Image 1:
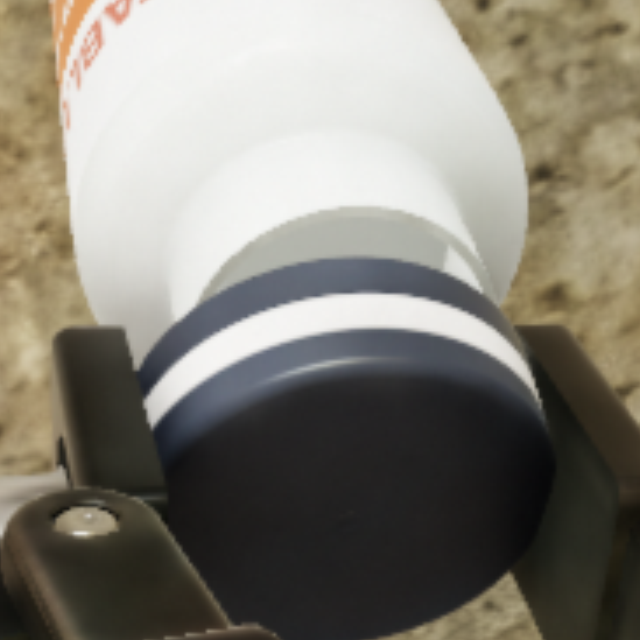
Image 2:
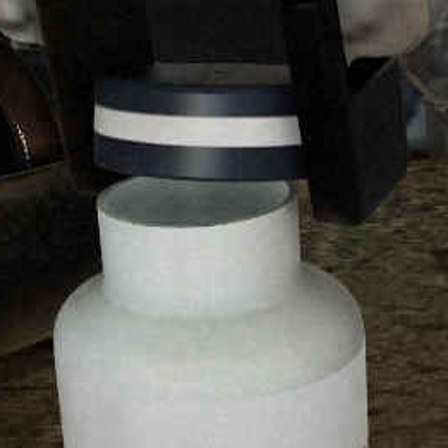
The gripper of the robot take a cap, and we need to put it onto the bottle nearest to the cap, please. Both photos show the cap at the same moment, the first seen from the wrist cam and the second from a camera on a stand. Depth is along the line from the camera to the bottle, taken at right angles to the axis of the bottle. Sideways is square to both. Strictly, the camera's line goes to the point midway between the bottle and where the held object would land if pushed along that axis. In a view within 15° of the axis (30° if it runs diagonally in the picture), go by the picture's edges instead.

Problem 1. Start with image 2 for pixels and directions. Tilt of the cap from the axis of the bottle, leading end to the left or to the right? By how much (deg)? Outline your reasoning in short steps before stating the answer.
Leading end at (217, 162)
10 mm back along its center line: (219, 100)
If it were straight, that would be at (213, 102)
The difference has a component of 5.8 px to the right
At about 6.42 px/mm, that's 5.8 / 6.42 = 0.9 mm
Its back end leans asin(0.9 / 10) = 5° that way, so its leading end points to the left
Answer: Left, 5°
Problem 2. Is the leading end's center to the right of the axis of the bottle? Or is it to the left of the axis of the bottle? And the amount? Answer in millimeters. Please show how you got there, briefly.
Leading end at (217, 162), bottle at (195, 194)
Gap along the axis ≈ 4.2 mm
Pushed straight on, it lands at (219, 187)
Its miss has a component of 24.3 px to the right
Scale that way ≈ 6.32 px/mm
Offset = 24.3 / 6.32 = 3.8 mm
Answer: Right, 3.8 mm
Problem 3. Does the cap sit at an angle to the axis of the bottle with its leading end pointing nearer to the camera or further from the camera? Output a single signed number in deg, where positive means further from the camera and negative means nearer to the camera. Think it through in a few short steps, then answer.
If it were straight, the cap would be seen about 73° from end-on
It's seen about 81° from end-on
Its back end leans 81 - 73 = 8° further from the camera, so its leading end points nearer to the camera
Answer: -8
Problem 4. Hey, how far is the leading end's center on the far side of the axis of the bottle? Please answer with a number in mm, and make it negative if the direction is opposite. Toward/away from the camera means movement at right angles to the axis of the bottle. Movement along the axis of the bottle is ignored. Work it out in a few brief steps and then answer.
Image 2: leading end at (217, 162), bottle at (195, 194)
Image 1: leading end at (327, 410), bottle at (343, 348)
Let g be the gap along the axis, d the offset away from image 2's camera, and s the offset to the right in image 2
s ≈ 3.8 mm
In image 2 it looks 4.9 mm out along the axis: 0.95 g + 0.32 d = 4.9
In image 1 it looks 5.2 mm out along the axis: 0.58 g + 0.8 d + 0.14 s = 5.2
Solving: g = 4.2 mm, d = 2.8 mm
Answer: 2.8
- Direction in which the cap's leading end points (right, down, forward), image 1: [0.03, -0.60, 0.80]
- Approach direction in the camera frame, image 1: [0.03, -0.46, 0.89]
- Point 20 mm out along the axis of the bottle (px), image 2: (186, 73)
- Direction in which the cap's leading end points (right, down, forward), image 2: [0.01, 0.98, 0.18]
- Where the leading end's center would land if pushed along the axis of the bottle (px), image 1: (320, 385)
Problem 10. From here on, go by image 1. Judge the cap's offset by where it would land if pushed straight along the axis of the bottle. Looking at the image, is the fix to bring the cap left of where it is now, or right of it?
The fix is to bring it right.
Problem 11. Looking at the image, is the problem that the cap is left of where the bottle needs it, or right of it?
It's left of it.
